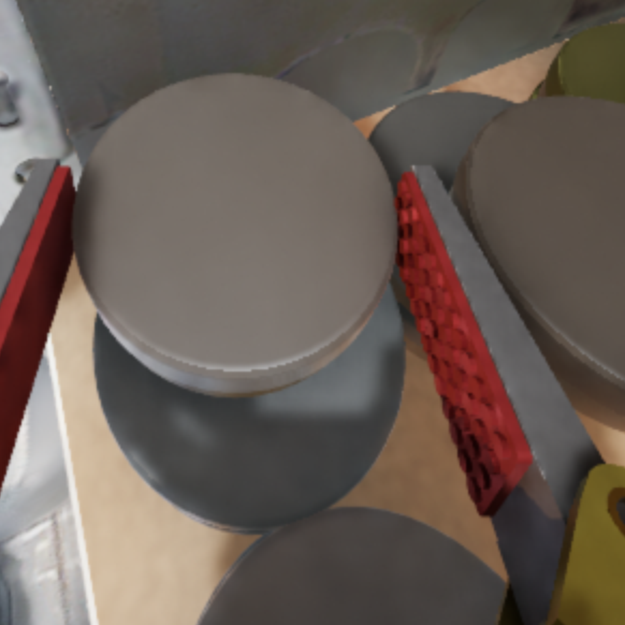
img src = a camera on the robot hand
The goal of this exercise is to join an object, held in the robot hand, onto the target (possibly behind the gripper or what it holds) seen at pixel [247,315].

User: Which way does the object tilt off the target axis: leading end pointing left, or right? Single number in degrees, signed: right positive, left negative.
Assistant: -1

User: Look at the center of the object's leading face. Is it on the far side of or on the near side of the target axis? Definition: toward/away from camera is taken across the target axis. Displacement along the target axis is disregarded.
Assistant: Far side

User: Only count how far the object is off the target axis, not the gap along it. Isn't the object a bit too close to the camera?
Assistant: No

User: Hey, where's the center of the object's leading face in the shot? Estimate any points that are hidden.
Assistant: (233, 235)

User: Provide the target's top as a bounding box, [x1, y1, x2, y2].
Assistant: [92, 178, 404, 524]

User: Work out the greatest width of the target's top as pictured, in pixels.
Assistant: 348

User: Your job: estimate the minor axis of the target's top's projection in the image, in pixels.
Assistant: 311

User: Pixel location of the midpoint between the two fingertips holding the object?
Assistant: (233, 170)

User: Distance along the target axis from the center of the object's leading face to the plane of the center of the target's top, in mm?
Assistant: 2 mm

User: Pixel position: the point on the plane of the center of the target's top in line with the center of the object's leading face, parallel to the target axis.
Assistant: (233, 238)

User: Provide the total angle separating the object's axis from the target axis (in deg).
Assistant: 1
